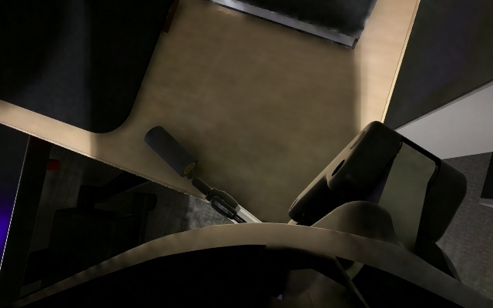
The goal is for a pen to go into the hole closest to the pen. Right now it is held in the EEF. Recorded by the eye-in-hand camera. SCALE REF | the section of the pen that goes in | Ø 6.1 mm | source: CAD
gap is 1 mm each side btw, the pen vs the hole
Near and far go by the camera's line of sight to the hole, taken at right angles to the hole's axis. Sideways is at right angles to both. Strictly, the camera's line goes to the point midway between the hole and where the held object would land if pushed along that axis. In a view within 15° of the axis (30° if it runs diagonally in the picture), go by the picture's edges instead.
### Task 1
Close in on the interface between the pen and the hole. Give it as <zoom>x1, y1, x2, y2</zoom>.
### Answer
<zoom>160, 130, 260, 230</zoom>
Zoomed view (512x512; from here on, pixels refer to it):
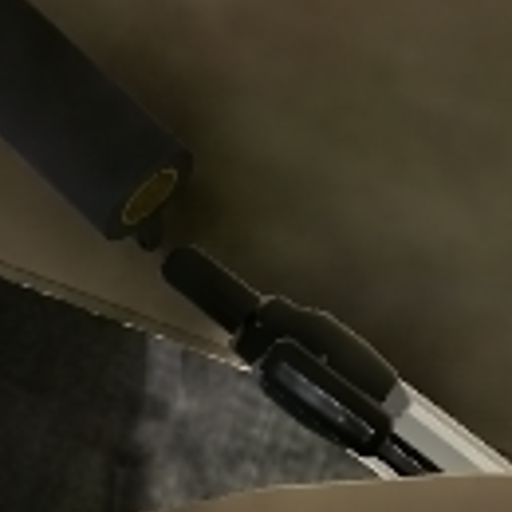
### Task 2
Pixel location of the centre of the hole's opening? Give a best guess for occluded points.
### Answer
(150, 196)
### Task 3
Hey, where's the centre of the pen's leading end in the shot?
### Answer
(169, 256)
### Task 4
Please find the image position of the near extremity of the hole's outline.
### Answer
(142, 188)
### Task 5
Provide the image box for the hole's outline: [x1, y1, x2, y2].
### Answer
[125, 171, 174, 220]
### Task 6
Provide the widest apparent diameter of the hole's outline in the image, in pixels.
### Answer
65
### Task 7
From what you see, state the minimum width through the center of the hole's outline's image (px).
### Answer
22
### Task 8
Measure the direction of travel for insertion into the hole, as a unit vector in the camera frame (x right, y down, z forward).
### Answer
[-0.74, -0.64, 0.21]
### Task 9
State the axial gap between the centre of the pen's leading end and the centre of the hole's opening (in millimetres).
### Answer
7
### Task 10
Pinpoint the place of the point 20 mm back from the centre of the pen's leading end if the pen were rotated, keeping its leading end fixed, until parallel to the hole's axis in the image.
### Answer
(281, 362)
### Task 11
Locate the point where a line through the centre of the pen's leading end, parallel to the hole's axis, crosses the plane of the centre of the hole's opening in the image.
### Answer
(133, 221)
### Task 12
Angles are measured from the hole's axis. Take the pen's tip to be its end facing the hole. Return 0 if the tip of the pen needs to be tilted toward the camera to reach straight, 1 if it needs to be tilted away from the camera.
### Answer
1
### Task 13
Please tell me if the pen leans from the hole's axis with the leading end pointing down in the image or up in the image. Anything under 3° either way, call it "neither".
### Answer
down
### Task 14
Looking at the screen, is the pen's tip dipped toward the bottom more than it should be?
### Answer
Yes
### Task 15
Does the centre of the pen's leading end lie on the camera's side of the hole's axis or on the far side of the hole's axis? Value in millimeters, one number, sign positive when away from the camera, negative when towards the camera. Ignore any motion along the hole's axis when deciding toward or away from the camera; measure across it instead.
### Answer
+2
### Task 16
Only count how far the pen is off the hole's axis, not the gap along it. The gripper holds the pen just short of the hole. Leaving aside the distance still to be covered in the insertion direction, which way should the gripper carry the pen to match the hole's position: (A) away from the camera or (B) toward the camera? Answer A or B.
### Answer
B
